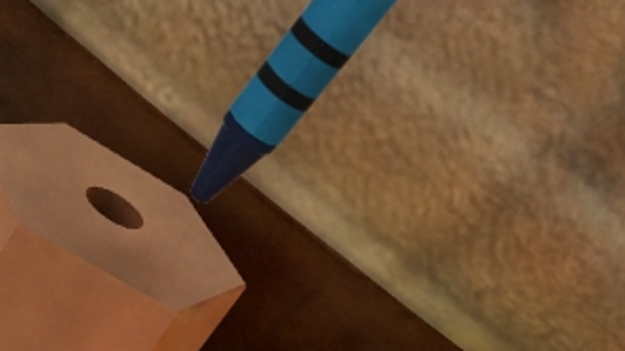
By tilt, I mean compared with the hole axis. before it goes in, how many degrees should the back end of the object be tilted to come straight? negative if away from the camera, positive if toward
-4°
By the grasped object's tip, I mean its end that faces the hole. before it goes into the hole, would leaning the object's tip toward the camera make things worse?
no
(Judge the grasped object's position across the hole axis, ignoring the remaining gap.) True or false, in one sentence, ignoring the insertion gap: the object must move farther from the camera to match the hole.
True, it must move farther from the camera.
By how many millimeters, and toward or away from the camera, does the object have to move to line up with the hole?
3.8 mm away from the camera.
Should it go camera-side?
No.
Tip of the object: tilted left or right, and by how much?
Left by 3°
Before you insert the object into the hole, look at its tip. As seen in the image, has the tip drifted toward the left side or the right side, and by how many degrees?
The left side, 3 degrees
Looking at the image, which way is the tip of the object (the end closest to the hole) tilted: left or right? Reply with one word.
left
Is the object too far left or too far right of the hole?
right
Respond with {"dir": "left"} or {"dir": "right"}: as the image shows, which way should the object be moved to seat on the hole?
{"dir": "left"}
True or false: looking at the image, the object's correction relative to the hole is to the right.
False
